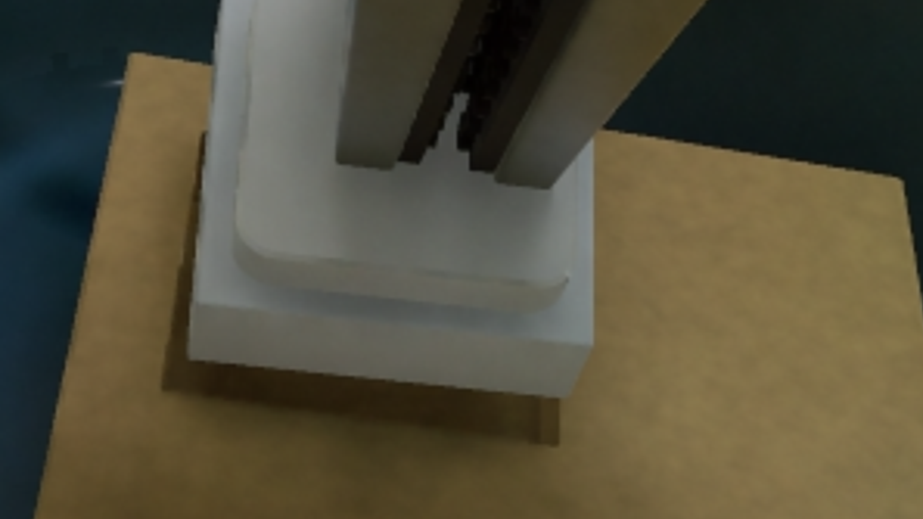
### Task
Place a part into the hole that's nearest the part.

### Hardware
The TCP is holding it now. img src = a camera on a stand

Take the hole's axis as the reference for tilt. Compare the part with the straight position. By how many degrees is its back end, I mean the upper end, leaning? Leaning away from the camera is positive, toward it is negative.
-17°
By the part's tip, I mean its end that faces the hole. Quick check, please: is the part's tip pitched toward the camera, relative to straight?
No
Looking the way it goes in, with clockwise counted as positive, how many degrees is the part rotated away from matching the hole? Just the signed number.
-3
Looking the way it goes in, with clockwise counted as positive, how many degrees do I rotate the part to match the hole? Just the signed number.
+3
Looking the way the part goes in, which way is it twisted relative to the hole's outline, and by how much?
Counterclockwise, 3°
